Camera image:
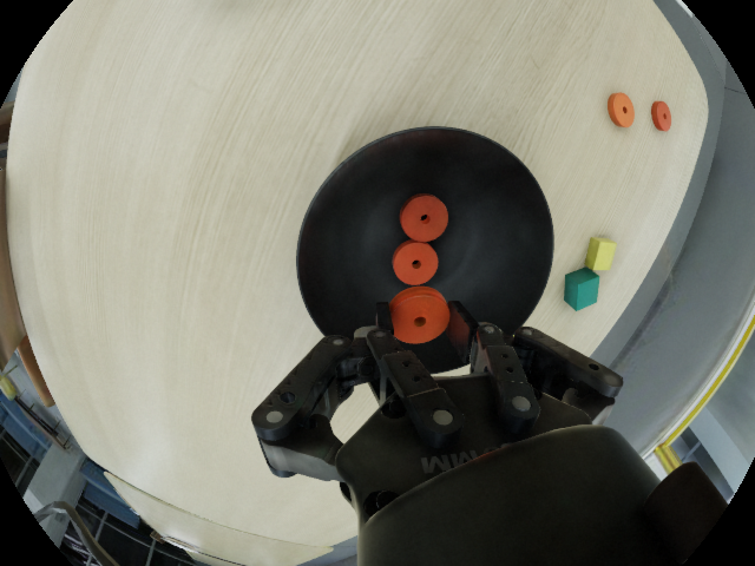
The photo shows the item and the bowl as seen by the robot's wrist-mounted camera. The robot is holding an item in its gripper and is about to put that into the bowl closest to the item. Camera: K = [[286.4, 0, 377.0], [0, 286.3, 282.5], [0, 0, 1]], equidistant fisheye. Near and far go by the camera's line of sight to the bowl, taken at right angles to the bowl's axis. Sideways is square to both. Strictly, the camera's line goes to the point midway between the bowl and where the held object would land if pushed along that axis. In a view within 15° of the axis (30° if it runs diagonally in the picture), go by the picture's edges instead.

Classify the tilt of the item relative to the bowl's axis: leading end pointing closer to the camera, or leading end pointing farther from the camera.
Closer
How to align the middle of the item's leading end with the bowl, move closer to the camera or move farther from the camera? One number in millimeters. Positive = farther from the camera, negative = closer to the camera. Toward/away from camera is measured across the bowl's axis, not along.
-13
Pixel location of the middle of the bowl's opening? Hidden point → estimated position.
[438, 272]
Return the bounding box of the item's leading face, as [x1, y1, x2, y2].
[386, 285, 446, 333]
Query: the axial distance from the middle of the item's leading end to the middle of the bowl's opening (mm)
8 mm
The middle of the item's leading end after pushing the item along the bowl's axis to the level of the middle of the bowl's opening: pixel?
[414, 304]
